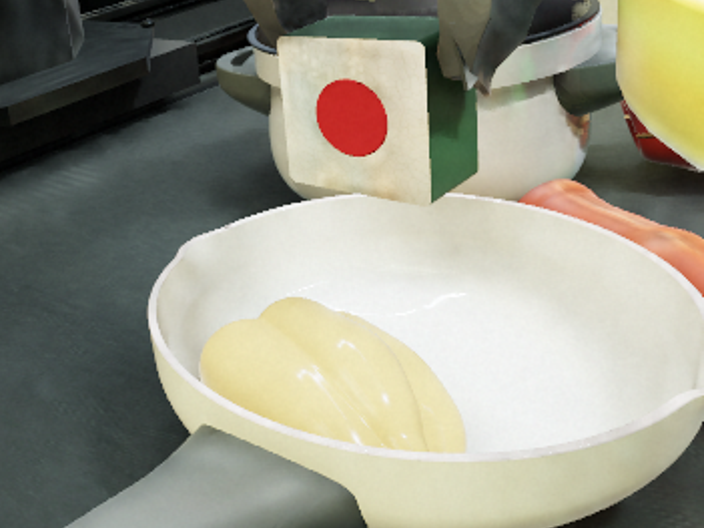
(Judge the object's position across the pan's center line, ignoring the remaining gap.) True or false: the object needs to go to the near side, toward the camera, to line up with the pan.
True

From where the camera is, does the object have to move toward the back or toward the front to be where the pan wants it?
front

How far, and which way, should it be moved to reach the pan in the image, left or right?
3 mm right

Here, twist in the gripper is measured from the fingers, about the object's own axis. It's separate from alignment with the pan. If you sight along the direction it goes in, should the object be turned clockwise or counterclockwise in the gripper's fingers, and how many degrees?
Clockwise, 4.3 degrees
